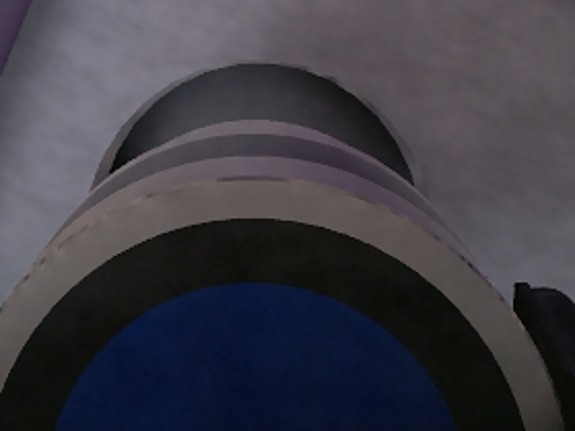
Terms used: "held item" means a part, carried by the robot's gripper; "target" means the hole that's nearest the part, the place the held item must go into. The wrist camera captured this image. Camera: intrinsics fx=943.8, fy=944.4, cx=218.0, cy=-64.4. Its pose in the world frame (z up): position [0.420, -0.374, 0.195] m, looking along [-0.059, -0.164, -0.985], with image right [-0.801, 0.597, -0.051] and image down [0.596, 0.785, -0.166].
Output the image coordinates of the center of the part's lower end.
[255, 303]

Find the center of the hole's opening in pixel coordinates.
[258, 238]

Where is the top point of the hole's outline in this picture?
[256, 59]

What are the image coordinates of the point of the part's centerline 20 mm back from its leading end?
[255, 366]

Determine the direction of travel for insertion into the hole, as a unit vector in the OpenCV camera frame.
[0.05, 0.17, 0.98]

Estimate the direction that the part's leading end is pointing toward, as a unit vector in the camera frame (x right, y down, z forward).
[0.04, 0.03, 1.00]

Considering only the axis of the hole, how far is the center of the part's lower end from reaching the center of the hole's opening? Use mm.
Hard to tell from nearly end-on: probably 21 to 39 mm. A look from the side would help.

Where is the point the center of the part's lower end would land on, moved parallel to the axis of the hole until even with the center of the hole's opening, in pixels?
[257, 266]

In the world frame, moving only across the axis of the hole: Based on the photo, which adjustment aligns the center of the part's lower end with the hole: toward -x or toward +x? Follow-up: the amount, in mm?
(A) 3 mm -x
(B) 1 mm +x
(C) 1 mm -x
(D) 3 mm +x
A

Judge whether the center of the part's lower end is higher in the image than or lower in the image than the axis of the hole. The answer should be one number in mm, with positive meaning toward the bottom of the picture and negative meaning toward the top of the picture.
4

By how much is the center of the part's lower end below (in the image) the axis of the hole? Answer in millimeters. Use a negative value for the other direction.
4

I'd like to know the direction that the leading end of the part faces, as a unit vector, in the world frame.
[-0.07, -0.11, -0.99]

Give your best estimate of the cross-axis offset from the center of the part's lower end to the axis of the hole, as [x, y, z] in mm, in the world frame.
[-2.7, -3.6, 0.0]

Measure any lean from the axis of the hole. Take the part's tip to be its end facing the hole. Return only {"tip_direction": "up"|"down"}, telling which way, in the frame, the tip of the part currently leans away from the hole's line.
{"tip_direction": "up"}

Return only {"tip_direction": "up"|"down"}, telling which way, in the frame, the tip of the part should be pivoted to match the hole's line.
{"tip_direction": "down"}

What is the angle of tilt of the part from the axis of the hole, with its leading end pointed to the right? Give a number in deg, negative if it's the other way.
-1
